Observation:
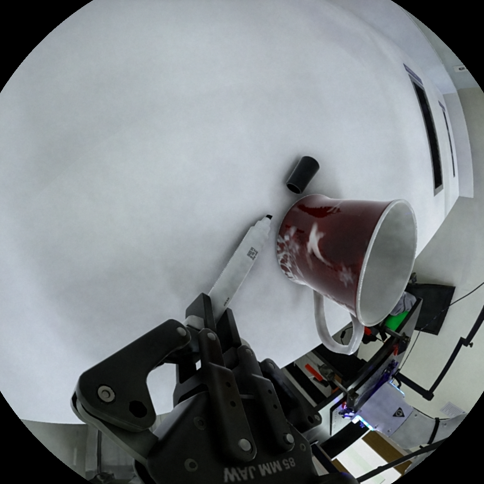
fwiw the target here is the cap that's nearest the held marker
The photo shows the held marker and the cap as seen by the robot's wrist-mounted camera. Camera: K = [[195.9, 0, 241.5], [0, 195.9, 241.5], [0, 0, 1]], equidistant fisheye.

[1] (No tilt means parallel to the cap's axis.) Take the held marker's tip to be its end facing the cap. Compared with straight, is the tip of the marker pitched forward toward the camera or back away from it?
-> The tip is pitched back away from the camera.
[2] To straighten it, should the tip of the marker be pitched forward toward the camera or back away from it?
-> The tip should be pitched forward toward the camera.
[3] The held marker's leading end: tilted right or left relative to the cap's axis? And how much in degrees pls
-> Left, 4°
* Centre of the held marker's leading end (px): (270, 214)
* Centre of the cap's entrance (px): (293, 188)
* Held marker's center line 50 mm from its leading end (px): (240, 264)
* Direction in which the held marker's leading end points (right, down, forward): [0.51, -0.80, 0.31]
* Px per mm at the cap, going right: 1.2
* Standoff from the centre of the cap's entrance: 30 mm
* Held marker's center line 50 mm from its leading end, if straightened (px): (236, 263)
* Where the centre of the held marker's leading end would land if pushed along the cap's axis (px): (289, 188)
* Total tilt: 16°
